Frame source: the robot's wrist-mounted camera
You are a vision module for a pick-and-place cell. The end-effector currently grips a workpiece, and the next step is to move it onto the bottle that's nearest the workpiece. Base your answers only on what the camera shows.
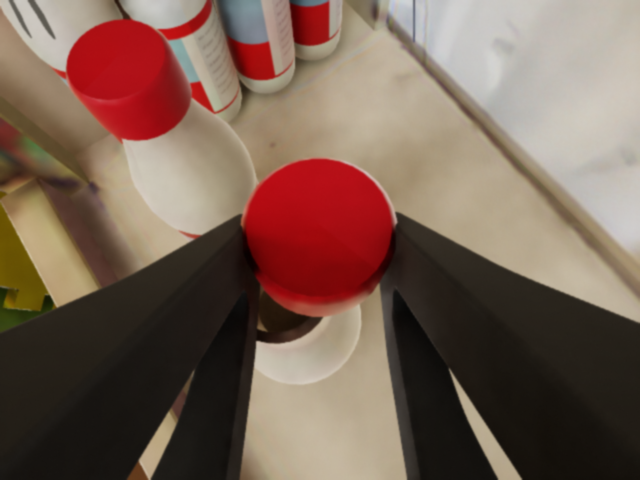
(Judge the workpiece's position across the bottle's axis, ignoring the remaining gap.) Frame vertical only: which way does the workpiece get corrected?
Toward the bottom
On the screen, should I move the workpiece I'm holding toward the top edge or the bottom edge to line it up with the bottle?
bottom
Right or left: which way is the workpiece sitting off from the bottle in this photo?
right
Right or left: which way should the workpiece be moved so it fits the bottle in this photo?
left
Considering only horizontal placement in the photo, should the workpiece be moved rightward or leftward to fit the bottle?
It should be moved leftward.
